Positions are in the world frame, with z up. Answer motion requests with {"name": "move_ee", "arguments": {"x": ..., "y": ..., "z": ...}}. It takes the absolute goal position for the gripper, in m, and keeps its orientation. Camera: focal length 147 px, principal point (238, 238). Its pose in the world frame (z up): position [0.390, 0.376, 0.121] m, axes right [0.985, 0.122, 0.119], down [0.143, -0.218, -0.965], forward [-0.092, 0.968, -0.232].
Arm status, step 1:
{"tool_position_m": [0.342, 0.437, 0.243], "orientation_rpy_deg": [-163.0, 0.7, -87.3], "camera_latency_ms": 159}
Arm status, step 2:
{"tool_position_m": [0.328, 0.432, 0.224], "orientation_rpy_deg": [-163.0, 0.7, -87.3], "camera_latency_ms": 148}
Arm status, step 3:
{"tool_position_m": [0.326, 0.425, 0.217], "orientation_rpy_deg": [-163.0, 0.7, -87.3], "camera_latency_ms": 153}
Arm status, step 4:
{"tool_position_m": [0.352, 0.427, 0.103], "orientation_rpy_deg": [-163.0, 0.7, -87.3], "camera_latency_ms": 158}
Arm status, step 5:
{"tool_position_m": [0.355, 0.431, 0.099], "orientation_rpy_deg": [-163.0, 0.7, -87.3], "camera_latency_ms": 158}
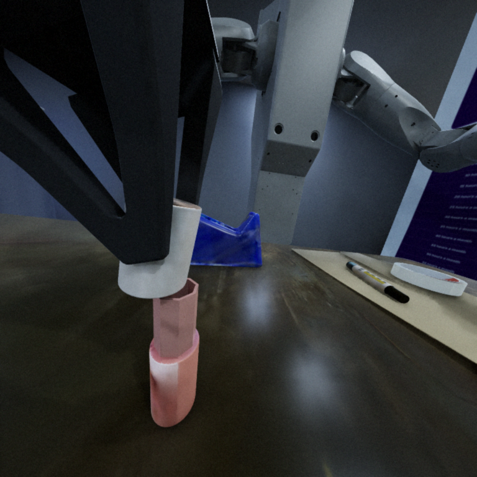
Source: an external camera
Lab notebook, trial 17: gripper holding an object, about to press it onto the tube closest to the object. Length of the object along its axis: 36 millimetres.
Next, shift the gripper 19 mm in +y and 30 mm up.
{"name": "move_ee", "arguments": {"x": 0.355, "y": 0.450, "z": 0.129}}
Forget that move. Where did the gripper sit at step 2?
[0.328, 0.432, 0.224]
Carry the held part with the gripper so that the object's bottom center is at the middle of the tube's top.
{"name": "move_ee", "arguments": {"x": 0.361, "y": 0.438, "z": 0.092}}
